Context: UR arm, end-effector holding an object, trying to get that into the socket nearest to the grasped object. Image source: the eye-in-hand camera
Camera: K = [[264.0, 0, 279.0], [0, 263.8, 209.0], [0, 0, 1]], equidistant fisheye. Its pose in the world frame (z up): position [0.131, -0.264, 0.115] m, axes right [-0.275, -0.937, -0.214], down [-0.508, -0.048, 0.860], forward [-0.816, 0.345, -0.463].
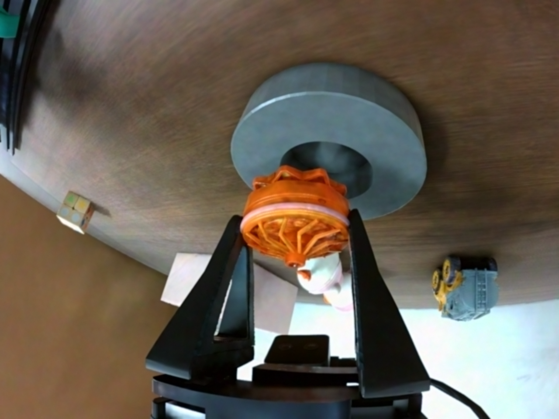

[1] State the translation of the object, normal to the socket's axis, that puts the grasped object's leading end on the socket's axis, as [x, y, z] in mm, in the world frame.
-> [-7.4, -11.0, 0.0]
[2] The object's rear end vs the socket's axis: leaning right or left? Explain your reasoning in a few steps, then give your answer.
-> Leading end at (298, 196)
30 mm back along its center line: (295, 252)
If it were straight, that would be at (285, 251)
The difference has a component of 9.6 px right
At about 2.21 px/mm, that's 9.6 / 2.21 = 4.3 mm
Its rear end leans asin(4.3 / 30) = 8° that way, so its leading end points left
Answer: Right
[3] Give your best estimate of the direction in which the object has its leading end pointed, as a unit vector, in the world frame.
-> [-0.01, 0.15, -0.99]
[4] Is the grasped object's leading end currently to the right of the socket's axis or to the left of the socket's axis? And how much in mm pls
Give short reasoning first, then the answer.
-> Leading end at (298, 196), socket at (326, 174)
Gap along the axis ≈ 19.7 mm
Pushed straight in, it lands at (304, 166)
Its miss has a component of 23.0 px left
Scale that way ≈ 1.82 px/mm
Offset = 23.0 / 1.82 = 12.6 mm
Answer: 12.6 mm left
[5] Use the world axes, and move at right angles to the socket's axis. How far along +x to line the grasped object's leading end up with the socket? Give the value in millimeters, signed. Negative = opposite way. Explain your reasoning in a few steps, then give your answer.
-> Move right ≈ 12.6 mm, along [-0.28, -0.96, 0.00]
Move to the far side ≈ 4.1 mm, along [-0.96, 0.28, 0.00]
x: 12.6 × -0.28 + 4.1 × -0.96 = -7.5 mm
Answer: -7.5
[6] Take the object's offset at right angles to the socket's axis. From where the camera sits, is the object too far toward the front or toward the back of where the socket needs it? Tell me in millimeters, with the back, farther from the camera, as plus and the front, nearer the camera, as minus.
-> -4.1 mm
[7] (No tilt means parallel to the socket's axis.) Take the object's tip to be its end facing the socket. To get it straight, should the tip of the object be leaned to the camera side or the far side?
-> Lean it 3° to the camera side.
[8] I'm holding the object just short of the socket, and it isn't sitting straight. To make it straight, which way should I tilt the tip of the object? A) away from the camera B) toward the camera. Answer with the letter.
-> B
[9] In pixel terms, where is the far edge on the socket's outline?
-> (320, 199)
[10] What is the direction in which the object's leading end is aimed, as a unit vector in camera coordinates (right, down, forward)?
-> [0.07, -0.85, 0.51]
